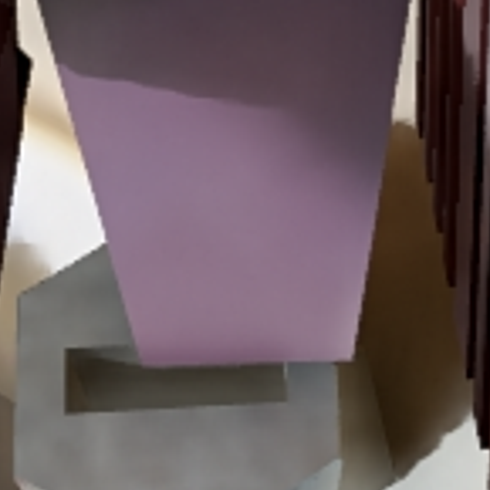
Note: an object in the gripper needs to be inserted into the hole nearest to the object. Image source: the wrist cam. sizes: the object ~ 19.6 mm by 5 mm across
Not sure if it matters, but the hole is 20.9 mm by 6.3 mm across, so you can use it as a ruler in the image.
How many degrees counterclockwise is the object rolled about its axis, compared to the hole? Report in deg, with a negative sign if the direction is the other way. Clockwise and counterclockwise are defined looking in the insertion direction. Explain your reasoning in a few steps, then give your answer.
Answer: Across its leading end, its midline runs from [142, 339] to [351, 333]
Matched to the hole, that would run from [142, 342] to [350, 331]
So it's rolled about 1° clockwise
Answer: -1
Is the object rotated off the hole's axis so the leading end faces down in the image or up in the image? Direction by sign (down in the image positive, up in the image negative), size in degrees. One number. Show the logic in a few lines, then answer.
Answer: Leading end at [246, 336]
50 mm back along its center line: [235, 139]
If it were straight, that would be at [233, 134]
The difference has a component of 5.1 px down in the image
At about 13.83 px/mm, that's 5.1 / 13.83 = 0.4 mm
Its back end leans asin(0.4 / 50) = 0° that way
Answer: 0
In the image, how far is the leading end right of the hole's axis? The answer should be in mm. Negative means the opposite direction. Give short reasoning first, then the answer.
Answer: Leading end at [246, 336], hole at [176, 375]
Gap along the axis ≈ 3.0 mm
Pushed straight in, it lands at [247, 345]
Its miss has a component of 70.5 px right
Scale that way ≈ 10.52 px/mm
Offset = 70.5 / 10.52 = 6.7 mm
Answer: 6.7
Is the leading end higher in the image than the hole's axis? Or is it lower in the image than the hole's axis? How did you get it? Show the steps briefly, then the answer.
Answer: Leading end at [246, 336], hole at [176, 375]
Gap along the axis ≈ 3.0 mm
Pushed straight in, it lands at [247, 345]
Its miss has a component of 30.1 px up in the image
Scale that way ≈ 10.37 px/mm
Offset = 30.1 / 10.37 = 2.9 mm
Answer: higher
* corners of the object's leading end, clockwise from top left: [142, 313], [349, 307], [352, 359], [142, 366]
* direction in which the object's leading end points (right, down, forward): [-0.02, 0.43, 0.90]
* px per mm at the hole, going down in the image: 10.5
